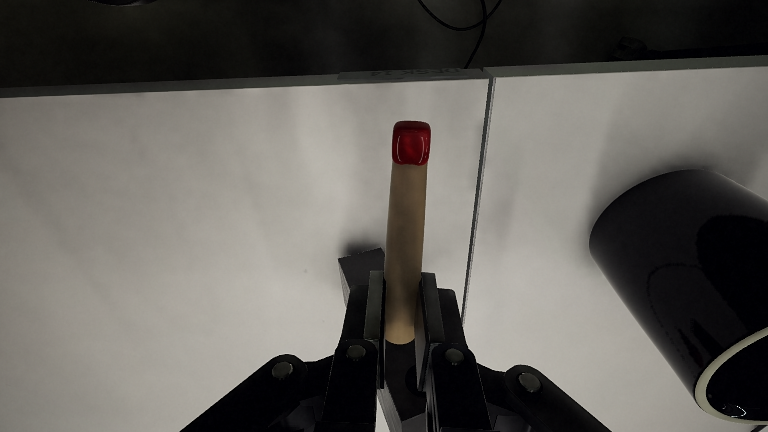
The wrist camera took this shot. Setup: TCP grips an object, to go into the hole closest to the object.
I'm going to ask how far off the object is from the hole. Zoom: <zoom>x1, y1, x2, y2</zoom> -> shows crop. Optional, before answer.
<zoom>250, 150, 520, 420</zoom>
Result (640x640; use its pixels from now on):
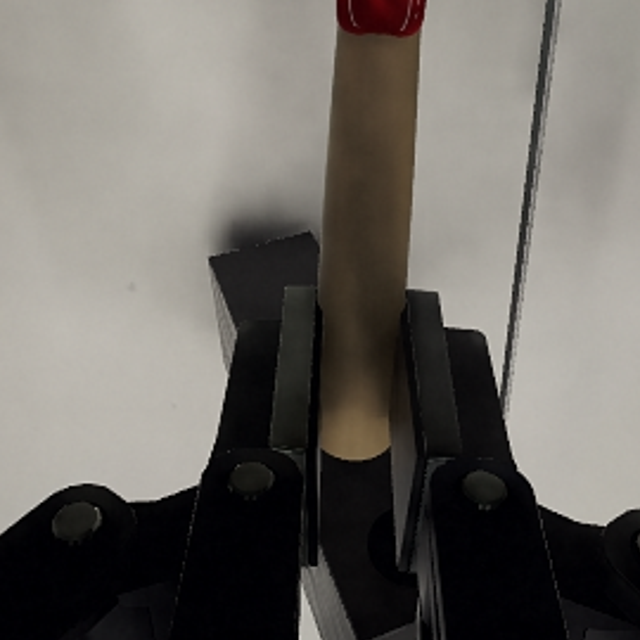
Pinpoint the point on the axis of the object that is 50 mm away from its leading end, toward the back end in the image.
[369, 176]
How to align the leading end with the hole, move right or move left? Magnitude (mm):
Right, 10.1 mm
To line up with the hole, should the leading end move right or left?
Right
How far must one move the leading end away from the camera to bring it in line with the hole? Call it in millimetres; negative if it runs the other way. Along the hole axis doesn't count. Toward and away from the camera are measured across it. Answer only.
-5.2
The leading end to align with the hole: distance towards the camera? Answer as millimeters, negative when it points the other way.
+5.2
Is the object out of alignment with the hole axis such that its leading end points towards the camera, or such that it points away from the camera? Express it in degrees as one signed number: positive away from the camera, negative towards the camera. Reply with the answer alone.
-5.0
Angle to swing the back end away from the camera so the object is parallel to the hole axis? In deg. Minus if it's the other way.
-5.0
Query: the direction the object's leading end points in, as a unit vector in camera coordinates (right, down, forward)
[-0.03, 0.88, 0.48]
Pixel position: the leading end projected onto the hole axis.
[412, 453]
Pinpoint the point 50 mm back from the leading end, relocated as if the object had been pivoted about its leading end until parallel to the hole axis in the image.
[346, 192]
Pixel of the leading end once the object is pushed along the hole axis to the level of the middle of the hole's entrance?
[355, 517]
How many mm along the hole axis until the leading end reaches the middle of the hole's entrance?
26.6 mm
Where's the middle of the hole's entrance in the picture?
[409, 544]
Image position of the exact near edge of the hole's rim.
[410, 586]
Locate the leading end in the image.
[352, 426]
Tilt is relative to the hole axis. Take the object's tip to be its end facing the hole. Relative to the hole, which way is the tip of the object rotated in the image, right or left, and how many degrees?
Left, 3.7 degrees
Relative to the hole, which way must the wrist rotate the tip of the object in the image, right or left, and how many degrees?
Right, 3.7 degrees
